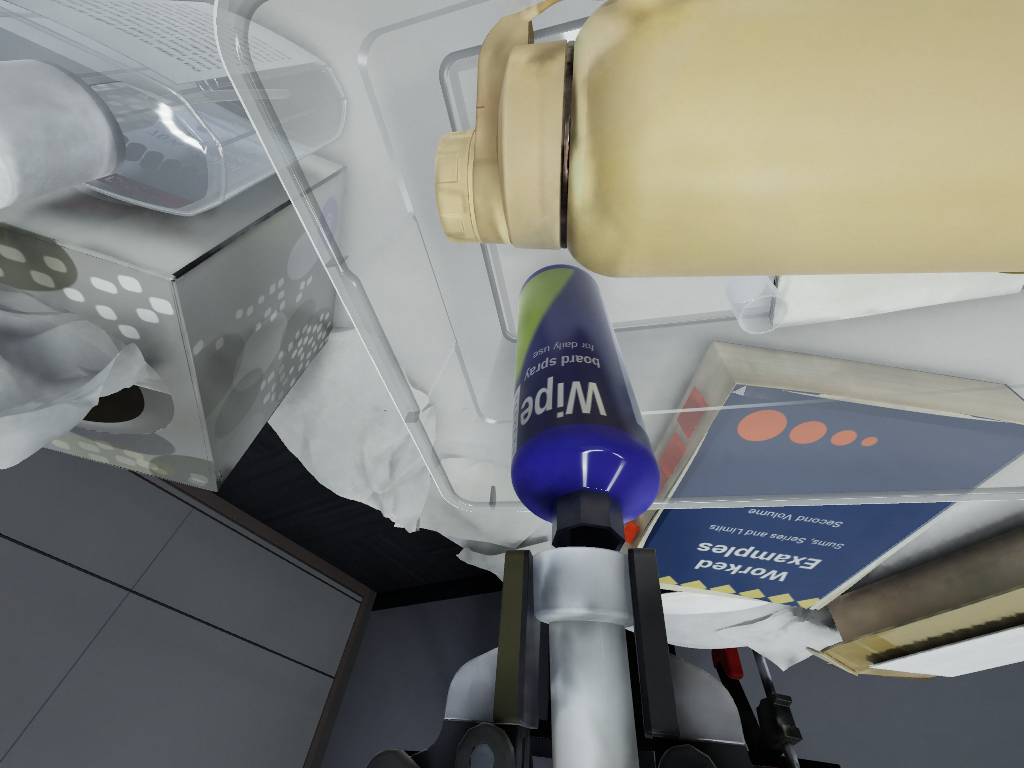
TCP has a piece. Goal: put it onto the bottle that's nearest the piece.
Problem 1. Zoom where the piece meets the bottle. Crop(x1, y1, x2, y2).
crop(370, 368, 770, 768)
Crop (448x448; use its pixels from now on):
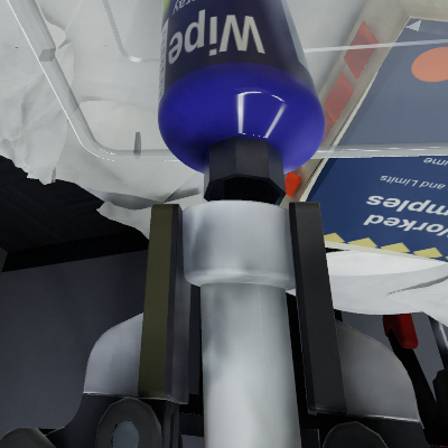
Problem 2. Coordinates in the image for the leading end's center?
[237, 215]
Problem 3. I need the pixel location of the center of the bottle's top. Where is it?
[243, 195]
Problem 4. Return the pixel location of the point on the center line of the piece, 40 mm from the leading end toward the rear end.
[244, 422]
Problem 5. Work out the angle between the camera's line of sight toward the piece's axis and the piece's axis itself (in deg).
76 deg
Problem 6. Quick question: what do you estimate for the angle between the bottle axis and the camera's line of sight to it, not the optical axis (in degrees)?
61 deg
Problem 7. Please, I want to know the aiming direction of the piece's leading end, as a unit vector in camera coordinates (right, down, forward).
[0.06, -0.81, 0.59]
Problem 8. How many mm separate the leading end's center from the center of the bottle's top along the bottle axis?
9.7 mm
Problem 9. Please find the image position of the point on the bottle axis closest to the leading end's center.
[245, 230]
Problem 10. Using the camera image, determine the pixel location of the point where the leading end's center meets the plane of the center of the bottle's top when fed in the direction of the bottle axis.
[236, 180]
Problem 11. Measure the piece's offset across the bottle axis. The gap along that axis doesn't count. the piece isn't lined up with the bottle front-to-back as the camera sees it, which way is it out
forward, toward the camera
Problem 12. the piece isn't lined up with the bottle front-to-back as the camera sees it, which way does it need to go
back, away from the camera
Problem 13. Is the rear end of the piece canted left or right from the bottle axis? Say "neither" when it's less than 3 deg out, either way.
neither
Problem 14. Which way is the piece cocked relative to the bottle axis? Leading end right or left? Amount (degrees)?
0 deg
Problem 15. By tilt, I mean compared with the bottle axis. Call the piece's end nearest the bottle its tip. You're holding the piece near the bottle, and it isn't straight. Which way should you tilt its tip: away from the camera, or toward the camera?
away
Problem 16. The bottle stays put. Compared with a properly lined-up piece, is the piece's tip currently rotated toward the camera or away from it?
The tip is rotated 13° toward the camera.
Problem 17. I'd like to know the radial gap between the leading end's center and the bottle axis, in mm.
8.1 mm
